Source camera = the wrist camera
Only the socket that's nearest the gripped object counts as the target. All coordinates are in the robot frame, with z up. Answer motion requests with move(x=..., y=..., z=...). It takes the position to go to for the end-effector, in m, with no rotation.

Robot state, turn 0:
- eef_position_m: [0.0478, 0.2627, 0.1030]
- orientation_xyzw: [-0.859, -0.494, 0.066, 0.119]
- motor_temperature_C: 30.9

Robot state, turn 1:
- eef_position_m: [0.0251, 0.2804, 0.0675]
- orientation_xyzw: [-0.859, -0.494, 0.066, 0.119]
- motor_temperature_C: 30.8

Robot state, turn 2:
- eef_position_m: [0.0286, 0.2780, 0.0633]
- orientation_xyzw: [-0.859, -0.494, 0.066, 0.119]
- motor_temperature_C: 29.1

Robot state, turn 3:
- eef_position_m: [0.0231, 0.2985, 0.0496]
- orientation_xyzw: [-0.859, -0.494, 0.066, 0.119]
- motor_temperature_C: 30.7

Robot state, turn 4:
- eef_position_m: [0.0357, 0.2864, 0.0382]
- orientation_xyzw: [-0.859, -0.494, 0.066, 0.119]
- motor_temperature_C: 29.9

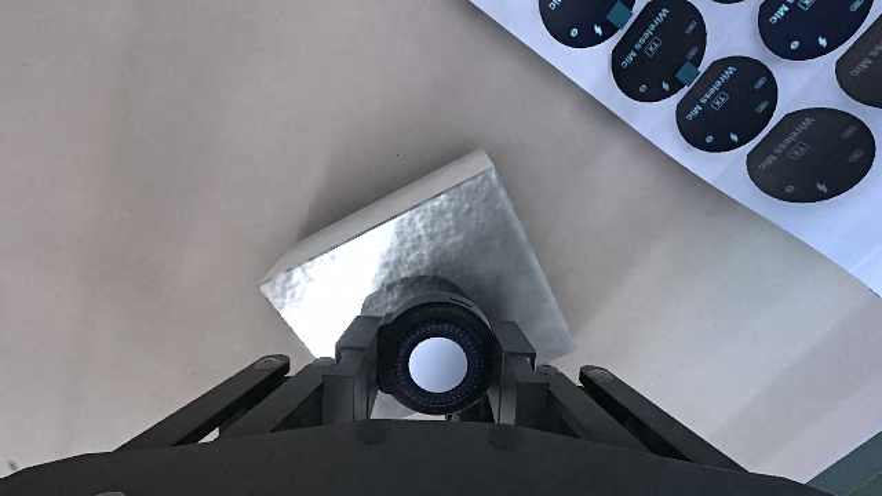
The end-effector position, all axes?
[0.0357, 0.2864, 0.0382]
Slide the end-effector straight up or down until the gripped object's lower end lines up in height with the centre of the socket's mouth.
move(x=0.0357, y=0.2864, z=0.0318)
